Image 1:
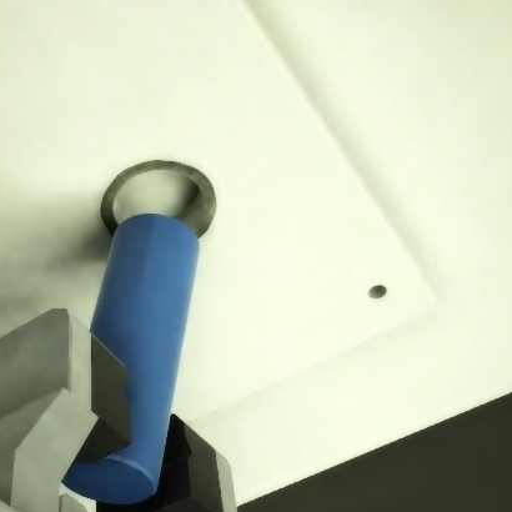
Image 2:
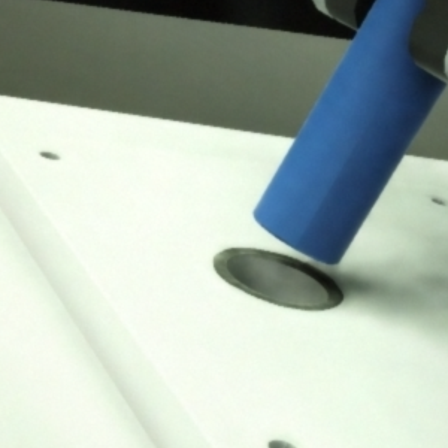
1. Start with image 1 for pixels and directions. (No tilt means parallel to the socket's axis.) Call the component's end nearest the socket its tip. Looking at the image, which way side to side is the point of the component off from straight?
Right
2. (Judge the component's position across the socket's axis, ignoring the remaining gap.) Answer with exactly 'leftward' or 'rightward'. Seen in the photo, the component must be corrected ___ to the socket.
rightward
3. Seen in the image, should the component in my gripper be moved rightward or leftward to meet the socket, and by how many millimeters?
Rightward, 0.9 mm
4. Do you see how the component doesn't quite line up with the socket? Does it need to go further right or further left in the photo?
It needs to go further right.
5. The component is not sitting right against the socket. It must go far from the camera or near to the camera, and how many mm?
Near to the camera, by 3.4 mm.
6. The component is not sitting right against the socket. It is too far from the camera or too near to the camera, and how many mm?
Too far from the camera, by 3.4 mm.
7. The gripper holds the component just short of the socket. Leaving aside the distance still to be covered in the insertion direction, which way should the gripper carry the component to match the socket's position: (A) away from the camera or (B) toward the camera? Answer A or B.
B
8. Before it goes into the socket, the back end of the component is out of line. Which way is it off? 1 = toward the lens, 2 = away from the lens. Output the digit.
2
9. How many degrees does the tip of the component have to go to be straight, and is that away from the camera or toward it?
8°, away from the camera
